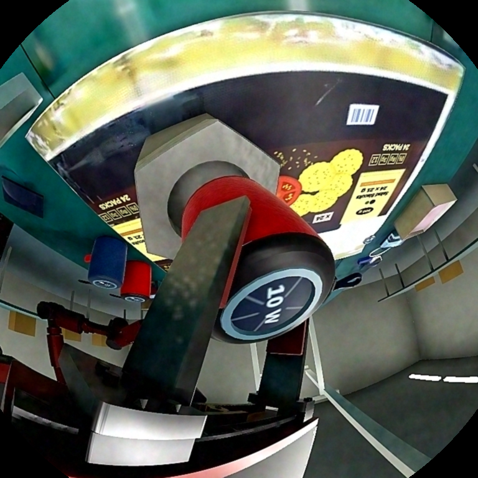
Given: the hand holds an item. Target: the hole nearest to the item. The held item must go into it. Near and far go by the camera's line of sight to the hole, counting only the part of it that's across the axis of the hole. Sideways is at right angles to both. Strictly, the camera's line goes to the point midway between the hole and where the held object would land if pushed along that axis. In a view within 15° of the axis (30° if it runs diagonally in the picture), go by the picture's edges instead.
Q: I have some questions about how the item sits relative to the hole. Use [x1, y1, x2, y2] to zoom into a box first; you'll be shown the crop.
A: [110, 140, 350, 380]
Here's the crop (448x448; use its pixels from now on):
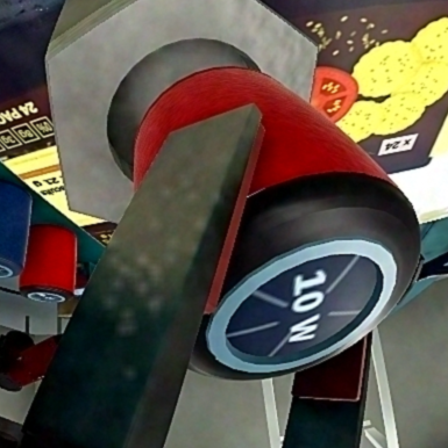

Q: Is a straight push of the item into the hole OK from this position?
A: No. Swing the item's tail end 6° right and 5° to the far side, pivoting on its leading end. Move the item 2.3 mm left and 8.2 mm to the near side. Then push it straight in.
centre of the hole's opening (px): (194, 123)
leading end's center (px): (222, 150)
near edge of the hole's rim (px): (141, 58)
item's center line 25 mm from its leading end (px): (238, 180)
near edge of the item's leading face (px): (170, 83)
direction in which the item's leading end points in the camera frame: [-0.27, -0.53, 0.80]
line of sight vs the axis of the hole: 30°
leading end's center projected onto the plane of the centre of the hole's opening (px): (208, 132)
